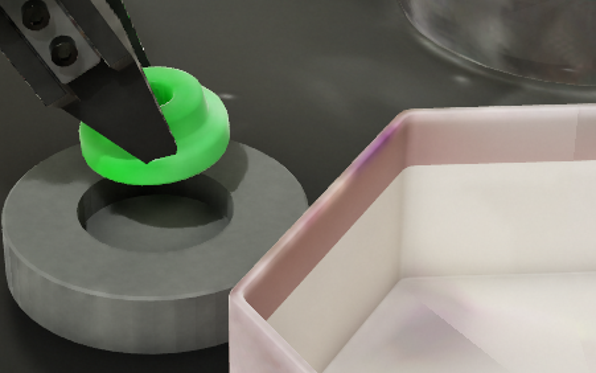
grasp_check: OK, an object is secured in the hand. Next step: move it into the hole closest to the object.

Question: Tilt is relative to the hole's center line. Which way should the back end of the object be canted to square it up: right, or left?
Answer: It should be canted right.
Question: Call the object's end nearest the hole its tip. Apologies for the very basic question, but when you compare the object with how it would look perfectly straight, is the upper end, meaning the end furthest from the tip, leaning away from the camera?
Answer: No
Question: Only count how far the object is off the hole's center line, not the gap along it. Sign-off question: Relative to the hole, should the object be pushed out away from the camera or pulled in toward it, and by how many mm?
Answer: In toward the camera, 4.8 mm
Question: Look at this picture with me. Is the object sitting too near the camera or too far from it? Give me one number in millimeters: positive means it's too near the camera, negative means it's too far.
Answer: -4.8 mm
